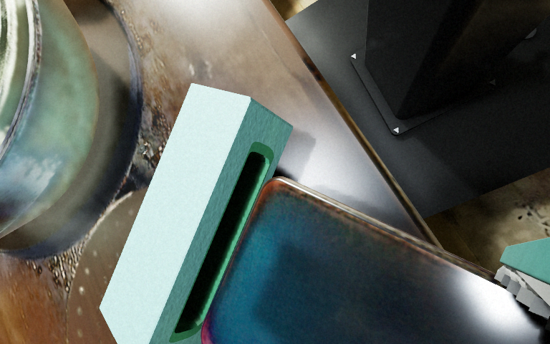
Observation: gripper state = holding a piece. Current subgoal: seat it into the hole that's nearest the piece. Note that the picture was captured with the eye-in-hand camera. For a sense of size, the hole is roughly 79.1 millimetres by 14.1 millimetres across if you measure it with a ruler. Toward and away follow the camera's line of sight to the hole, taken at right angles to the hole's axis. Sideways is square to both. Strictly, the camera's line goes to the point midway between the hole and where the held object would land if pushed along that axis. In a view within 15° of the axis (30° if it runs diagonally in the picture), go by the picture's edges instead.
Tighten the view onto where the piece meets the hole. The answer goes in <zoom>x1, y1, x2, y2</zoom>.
<zoom>100, 24, 420, 344</zoom>
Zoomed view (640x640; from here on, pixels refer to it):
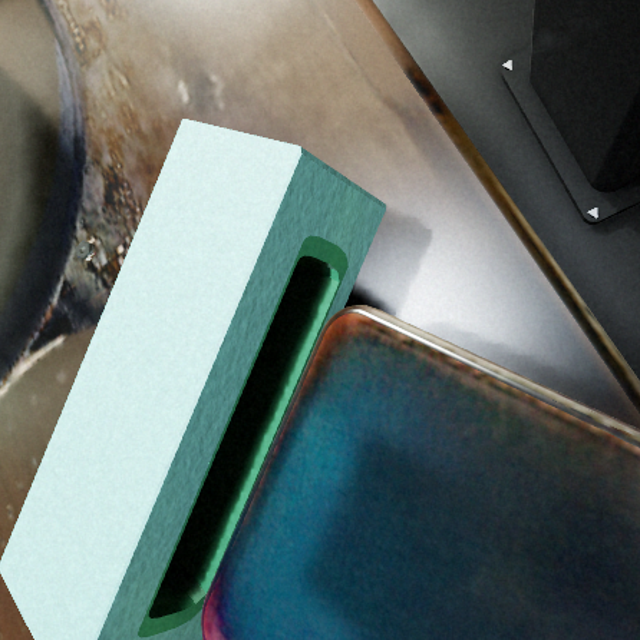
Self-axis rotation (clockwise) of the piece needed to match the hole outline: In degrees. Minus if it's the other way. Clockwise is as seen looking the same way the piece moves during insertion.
-1
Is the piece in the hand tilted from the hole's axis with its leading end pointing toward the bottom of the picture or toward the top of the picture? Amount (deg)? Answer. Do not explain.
0 degrees
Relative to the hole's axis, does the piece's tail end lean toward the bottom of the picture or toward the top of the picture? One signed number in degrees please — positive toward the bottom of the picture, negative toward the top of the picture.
0
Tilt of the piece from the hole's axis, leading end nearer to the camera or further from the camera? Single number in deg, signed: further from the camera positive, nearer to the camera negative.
0
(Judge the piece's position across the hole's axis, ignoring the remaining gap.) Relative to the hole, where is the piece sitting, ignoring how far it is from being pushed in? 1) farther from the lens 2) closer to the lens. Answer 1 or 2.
1
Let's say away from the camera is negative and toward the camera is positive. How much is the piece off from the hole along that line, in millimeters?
-2 mm
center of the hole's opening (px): (248, 439)
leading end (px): (273, 463)
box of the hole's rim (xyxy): [145, 251, 344, 621]
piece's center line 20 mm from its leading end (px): (344, 521)
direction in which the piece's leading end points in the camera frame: [-0.72, -0.33, 0.61]
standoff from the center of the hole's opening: 7 mm
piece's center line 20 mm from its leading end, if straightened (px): (345, 521)
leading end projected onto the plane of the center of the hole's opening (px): (252, 446)
